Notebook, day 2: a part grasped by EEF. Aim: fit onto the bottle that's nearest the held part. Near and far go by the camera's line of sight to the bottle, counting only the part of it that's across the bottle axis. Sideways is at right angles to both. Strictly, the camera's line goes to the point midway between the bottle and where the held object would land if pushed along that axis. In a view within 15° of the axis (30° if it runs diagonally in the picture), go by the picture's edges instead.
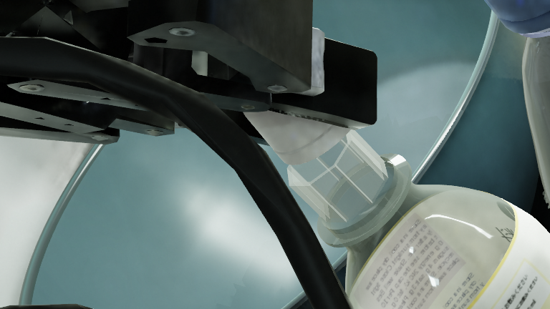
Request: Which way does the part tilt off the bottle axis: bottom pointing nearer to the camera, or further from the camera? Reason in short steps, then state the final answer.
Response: If it were straight, the part would be seen about 64° from end-on
It's seen about 66° from end-on
Its upper end leans 66 - 64 = 2° further from the camera, so its bottom points nearer to the camera
Final answer: nearer
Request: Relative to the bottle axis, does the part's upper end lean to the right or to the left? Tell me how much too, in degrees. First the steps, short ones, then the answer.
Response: Bottom at [322, 128]
10 mm back along its center line: [301, 103]
If it were straight, that would be at [300, 105]
The difference has a component of 2.0 px to the right
At about 3.58 px/mm, that's 2.0 / 3.58 = 0.6 mm
Its upper end leans asin(0.6 / 10) = 3° that way, so its bottom points to the left
Final answer: right, 3 degrees
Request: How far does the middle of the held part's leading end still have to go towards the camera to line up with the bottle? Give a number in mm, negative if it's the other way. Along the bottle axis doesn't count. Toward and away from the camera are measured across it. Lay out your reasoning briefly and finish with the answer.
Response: Bottom at [322, 128], bottle at [318, 154]
Gap along the axis ≈ 1.9 mm
Pushed straight on, it lands at [326, 132]
Its miss has a component of 10.1 px further from the camera
Scale that way ≈ 1.61 px/mm
Offset = 10.1 / 1.61 = 6.3 mm
Final answer: 6.3
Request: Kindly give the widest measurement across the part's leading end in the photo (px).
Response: 103 px
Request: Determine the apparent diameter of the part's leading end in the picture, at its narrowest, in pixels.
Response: 41 px
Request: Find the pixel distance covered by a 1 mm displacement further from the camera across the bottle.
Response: 1.6
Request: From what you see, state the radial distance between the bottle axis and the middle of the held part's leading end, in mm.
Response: 8.7 mm
